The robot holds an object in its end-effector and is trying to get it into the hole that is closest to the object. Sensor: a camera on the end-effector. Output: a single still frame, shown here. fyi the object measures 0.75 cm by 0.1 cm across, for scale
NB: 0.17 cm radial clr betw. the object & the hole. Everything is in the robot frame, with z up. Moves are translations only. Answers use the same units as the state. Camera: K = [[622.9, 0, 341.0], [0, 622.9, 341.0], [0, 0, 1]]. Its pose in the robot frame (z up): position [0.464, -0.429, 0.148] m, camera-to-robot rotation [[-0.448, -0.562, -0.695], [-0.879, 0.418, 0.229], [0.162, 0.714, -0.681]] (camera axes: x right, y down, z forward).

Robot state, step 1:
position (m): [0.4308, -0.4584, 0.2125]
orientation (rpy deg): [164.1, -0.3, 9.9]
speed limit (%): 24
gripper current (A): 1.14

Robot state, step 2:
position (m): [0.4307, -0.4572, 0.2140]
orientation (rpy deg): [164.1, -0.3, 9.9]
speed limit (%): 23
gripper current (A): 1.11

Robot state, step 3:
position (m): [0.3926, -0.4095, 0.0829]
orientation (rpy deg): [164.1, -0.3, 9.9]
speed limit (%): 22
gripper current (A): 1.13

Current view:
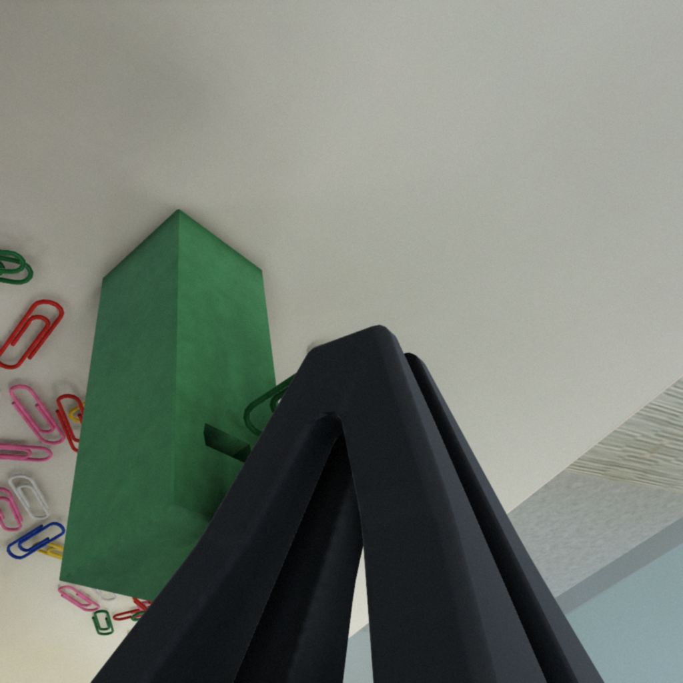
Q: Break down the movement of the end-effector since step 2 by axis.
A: [-0.0381, 0.0477, -0.1311]

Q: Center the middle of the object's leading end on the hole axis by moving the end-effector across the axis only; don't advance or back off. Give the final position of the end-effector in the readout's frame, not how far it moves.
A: [0.3950, -0.4090, 0.0857]
